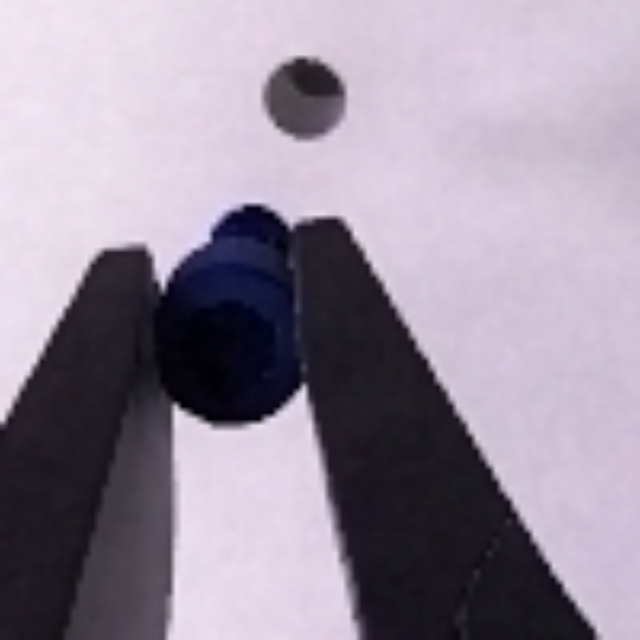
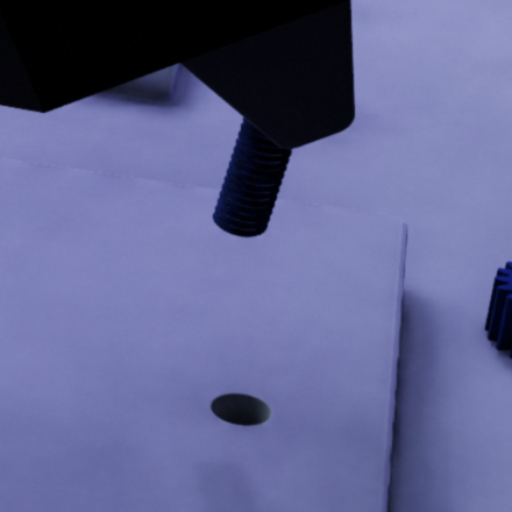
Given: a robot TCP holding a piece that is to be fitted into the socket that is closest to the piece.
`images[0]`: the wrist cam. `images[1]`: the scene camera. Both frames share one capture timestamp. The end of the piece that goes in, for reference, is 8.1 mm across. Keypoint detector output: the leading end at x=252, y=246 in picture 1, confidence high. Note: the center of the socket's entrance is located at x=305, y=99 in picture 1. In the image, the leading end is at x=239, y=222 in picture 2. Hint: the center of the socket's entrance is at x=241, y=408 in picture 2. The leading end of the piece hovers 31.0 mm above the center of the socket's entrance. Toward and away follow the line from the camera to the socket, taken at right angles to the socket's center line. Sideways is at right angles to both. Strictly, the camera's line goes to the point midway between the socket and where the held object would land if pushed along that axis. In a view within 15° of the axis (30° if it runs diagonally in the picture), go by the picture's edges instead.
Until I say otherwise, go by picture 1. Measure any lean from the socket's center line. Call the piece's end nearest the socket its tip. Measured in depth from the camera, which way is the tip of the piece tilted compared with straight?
Away from the camera

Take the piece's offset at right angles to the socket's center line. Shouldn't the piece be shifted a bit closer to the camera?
Yes

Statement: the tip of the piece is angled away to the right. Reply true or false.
false

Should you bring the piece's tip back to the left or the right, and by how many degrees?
The right, 3°
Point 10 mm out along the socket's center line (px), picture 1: x=292, y=129
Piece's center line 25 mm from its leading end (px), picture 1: x=232, y=332
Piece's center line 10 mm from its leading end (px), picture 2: x=257, y=165
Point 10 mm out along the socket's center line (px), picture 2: x=249, y=351
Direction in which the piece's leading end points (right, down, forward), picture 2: [-0.23, 0.80, 0.56]
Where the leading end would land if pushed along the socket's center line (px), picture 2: x=214, y=404
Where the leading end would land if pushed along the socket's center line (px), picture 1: x=298, y=134

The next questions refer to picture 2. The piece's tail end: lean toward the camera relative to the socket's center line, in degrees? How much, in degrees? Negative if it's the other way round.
5

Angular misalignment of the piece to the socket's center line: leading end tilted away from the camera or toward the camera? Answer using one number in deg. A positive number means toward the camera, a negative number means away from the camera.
-5
